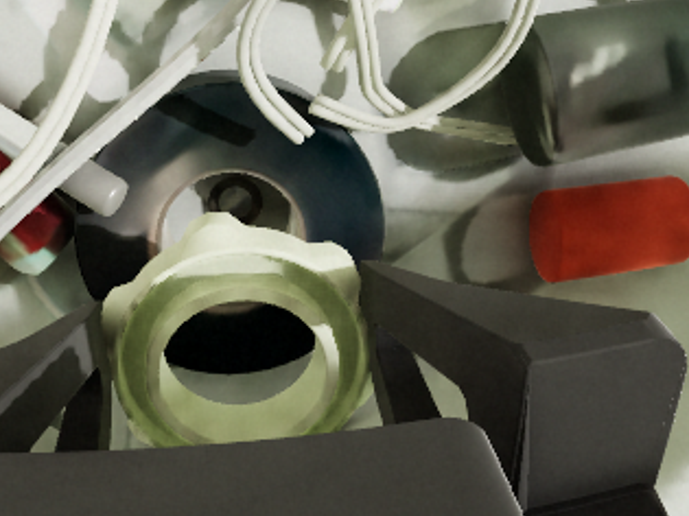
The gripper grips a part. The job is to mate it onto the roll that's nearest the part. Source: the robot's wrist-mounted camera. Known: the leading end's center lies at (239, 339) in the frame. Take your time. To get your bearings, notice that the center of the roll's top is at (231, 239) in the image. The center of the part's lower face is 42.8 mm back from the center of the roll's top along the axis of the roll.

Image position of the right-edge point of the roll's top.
(387, 223)
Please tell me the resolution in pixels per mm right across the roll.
4.1
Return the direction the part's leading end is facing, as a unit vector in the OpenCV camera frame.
[0.00, -0.20, 0.98]
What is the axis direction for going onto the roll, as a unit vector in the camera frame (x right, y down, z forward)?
[0.00, -0.19, 0.98]
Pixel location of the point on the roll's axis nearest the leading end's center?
(238, 315)
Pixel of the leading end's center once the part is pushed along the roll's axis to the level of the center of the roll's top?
(231, 259)
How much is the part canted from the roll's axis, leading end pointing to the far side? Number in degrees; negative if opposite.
0
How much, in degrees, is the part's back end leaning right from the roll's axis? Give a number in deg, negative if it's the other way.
0
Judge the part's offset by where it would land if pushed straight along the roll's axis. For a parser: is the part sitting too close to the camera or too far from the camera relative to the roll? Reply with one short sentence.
It is too far from the camera.
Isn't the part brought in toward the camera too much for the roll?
No
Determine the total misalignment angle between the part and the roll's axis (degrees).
0
